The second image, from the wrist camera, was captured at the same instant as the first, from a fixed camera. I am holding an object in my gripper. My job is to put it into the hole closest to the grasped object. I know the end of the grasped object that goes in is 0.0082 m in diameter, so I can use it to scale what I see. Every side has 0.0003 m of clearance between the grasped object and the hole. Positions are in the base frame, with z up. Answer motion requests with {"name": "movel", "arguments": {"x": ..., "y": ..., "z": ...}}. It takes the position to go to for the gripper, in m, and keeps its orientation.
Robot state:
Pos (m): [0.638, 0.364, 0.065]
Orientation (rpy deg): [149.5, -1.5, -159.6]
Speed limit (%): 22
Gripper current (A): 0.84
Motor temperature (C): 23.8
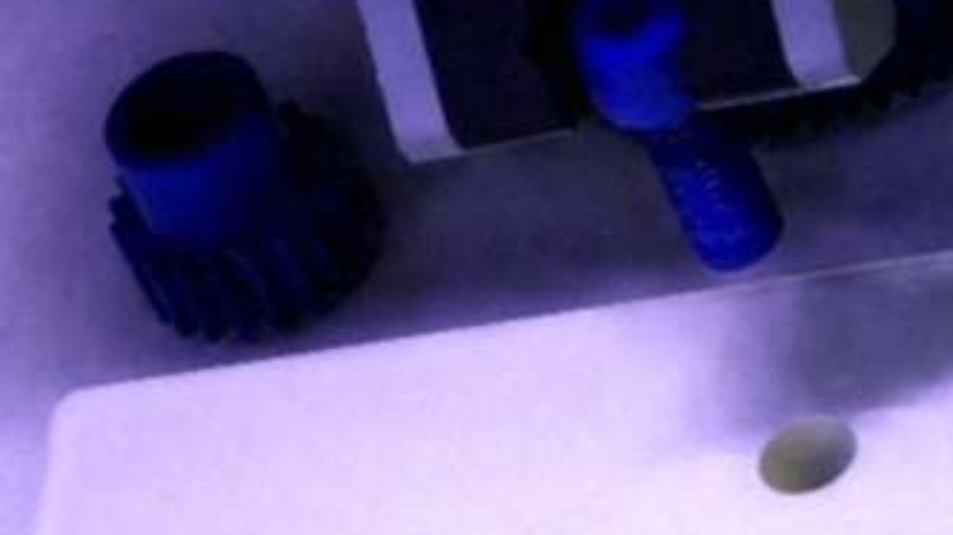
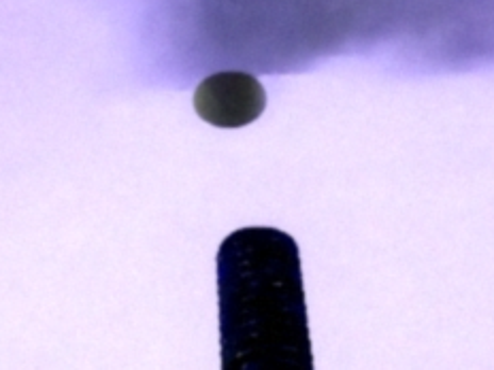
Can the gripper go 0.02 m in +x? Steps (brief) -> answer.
Now at [0.638, 0.364, 0.065]
Move by [0.020, 0.000, 0.000]
x: 0.638 + 0.020 = 0.658
y: 0.364 + 0.000 = 0.364
z: 0.065 + 0.000 = 0.065
Answer: {"name": "movel", "arguments": {"x": 0.658, "y": 0.364, "z": 0.065}}
